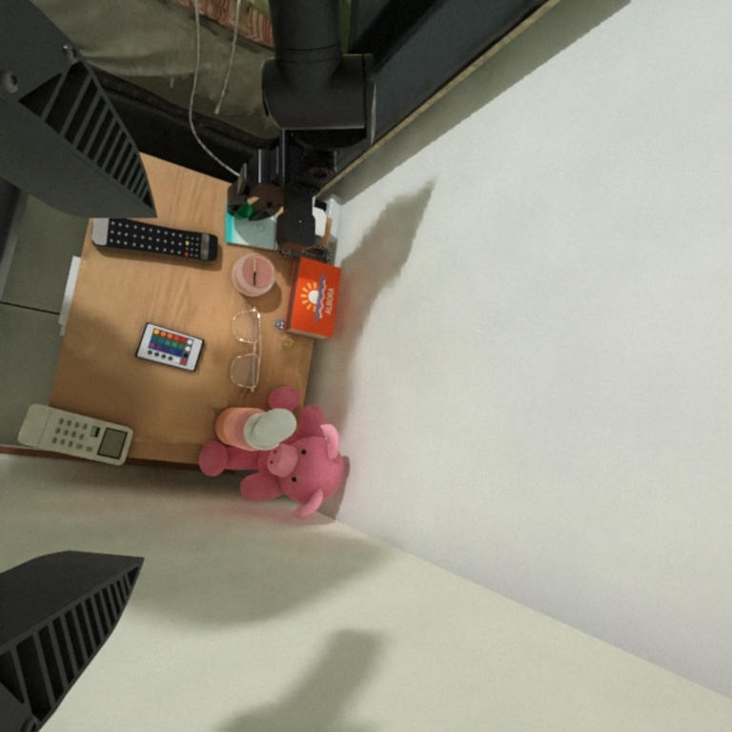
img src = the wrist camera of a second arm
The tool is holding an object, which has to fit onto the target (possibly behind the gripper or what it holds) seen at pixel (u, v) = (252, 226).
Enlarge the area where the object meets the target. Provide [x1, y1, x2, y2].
[140, 140, 270, 270]
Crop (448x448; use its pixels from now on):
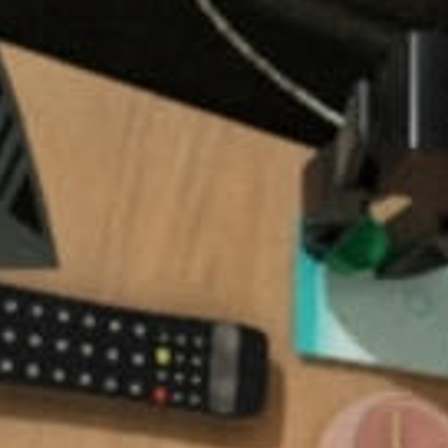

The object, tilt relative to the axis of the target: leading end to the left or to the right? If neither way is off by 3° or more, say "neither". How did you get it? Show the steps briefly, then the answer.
Leading end at (345, 248)
10 mm back along its center line: (354, 242)
If it were straight, that would be at (351, 242)
The difference has a component of 3.2 px to the right
At about 2.07 px/mm, that's 3.2 / 2.07 = 1.5 mm
Its rear end leans asin(1.5 / 10) = 9° that way, so its leading end points to the left
Answer: left

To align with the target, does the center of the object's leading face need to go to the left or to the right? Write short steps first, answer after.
Leading end at (345, 248), target at (387, 297)
Gap along the axis ≈ 5.8 mm
Pushed straight on, it lands at (342, 251)
Its miss has a component of 46.8 px to the left
Scale that way ≈ 2.02 px/mm
Offset = 46.8 / 2.02 = 23.2 mm
Answer: right

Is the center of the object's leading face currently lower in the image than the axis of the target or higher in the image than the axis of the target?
higher
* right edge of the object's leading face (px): (374, 254)
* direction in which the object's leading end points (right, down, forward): [-0.61, 0.05, 0.79]
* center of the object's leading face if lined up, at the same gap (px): (391, 294)
